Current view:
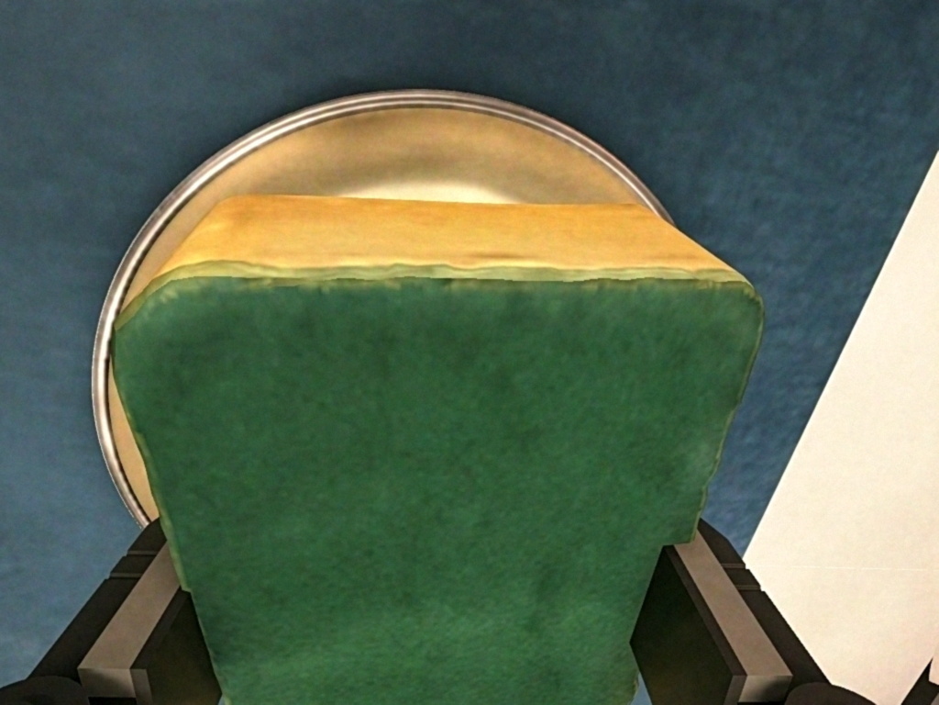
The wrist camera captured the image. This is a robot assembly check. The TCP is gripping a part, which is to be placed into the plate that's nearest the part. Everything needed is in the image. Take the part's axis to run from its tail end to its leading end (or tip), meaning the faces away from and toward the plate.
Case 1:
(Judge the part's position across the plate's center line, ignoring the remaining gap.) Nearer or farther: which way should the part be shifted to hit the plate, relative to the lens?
Farther
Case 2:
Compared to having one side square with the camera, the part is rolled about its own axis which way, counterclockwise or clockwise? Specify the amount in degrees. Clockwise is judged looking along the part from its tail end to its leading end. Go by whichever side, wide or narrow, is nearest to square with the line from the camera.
Clockwise, 10 degrees
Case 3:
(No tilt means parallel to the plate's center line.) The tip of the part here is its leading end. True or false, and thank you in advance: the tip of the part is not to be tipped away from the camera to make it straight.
False
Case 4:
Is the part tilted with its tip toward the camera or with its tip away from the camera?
It's tilted 7° with its tip toward the camera.
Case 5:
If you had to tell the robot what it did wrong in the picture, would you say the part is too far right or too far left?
I'd say it's too far left.
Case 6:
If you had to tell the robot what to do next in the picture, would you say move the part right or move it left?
I'd say move it right.
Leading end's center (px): (433, 487)
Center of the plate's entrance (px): (432, 425)
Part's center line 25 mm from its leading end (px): (454, 605)
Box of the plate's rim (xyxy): [106, 108, 699, 637]
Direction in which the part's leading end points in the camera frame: [-0.18, -0.49, 0.85]
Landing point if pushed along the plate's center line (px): (421, 423)
